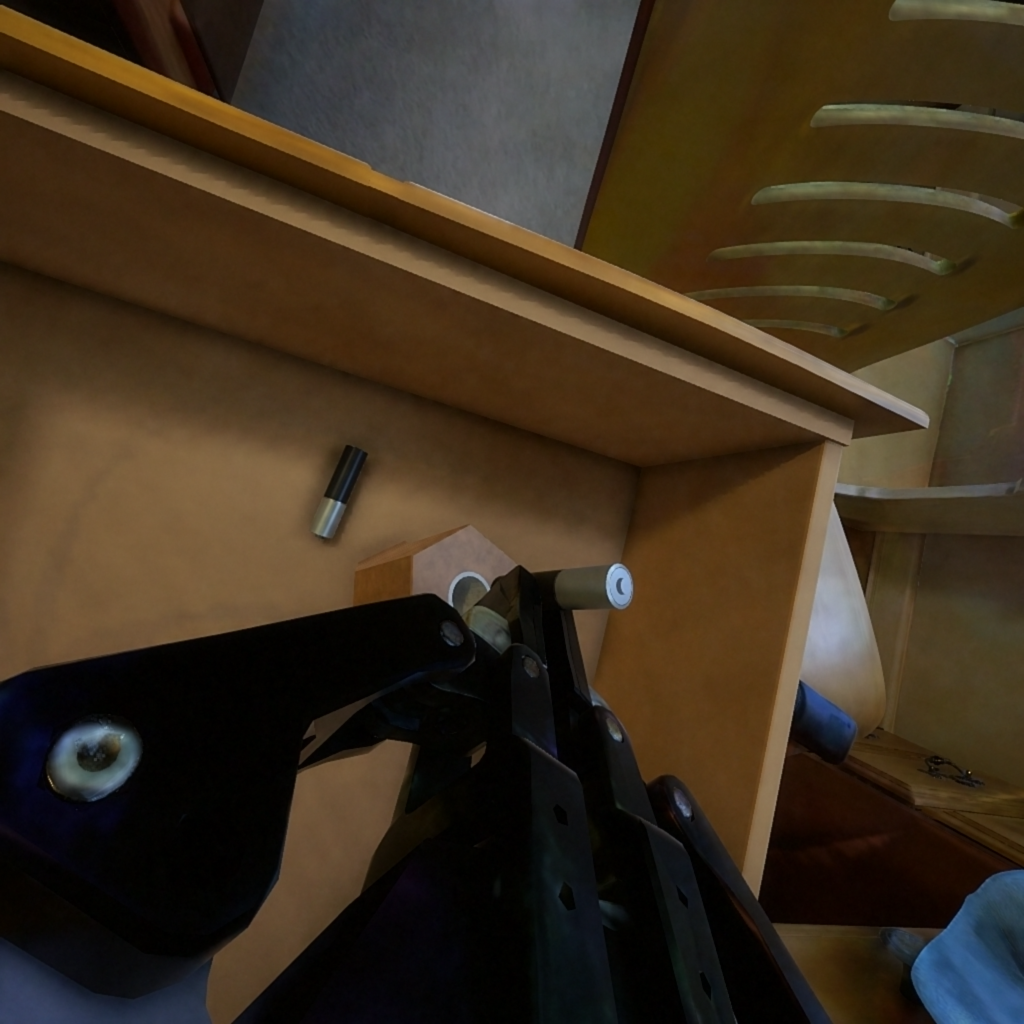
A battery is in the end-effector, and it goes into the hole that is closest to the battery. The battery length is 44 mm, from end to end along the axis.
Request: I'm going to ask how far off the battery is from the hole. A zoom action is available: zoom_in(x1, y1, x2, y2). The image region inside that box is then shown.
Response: zoom_in(390, 480, 650, 740)
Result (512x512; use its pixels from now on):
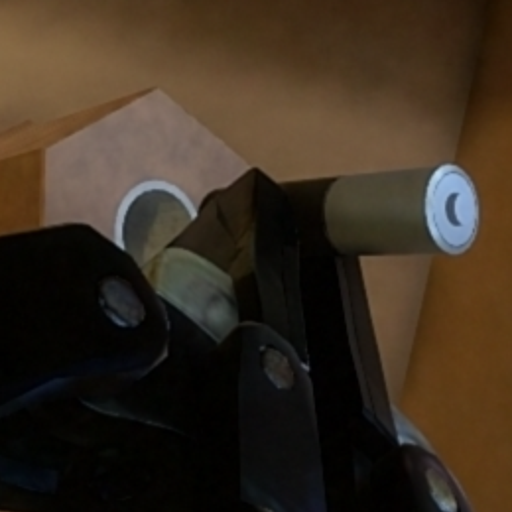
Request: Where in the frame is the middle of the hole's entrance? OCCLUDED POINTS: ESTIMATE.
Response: (159, 234)
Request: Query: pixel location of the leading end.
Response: (220, 223)
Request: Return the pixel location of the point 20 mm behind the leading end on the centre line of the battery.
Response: (316, 218)
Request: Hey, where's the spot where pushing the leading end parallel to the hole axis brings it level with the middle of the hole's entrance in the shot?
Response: (131, 235)
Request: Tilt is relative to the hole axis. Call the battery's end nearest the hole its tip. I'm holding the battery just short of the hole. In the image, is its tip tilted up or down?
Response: Up
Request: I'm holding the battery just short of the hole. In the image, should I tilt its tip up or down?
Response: Down
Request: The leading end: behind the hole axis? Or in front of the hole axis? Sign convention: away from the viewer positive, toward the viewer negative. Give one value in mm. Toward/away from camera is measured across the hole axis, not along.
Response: -5.9
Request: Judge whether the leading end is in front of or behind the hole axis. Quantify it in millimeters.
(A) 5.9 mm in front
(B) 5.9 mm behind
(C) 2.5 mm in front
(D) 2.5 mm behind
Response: A
